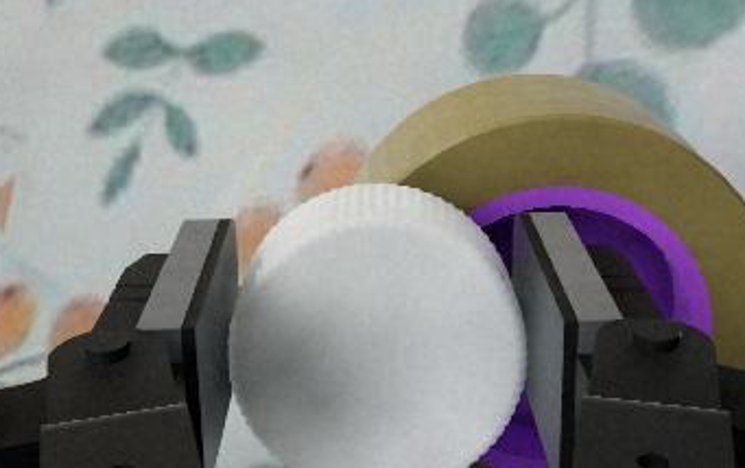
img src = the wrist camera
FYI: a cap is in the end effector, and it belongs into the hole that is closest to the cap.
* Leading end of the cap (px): (376, 316)
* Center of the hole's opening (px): (554, 336)
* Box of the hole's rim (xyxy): [417, 206, 692, 459]
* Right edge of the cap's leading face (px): (512, 289)
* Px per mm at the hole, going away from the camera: 6.1
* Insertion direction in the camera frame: [0.00, -0.24, 0.97]
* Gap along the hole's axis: 0.0026 m
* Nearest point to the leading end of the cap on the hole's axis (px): (557, 344)
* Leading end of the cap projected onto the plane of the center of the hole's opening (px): (376, 309)

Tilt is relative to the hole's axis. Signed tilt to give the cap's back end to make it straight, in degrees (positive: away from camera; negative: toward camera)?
+2.7°

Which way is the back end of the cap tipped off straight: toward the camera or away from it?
The back end is tipped toward the camera.

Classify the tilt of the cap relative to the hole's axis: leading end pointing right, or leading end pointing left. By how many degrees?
1.0° left

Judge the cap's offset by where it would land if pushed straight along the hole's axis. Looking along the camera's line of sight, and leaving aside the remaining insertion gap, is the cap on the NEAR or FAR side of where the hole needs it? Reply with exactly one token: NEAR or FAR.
NEAR

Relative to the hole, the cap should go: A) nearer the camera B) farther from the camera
B
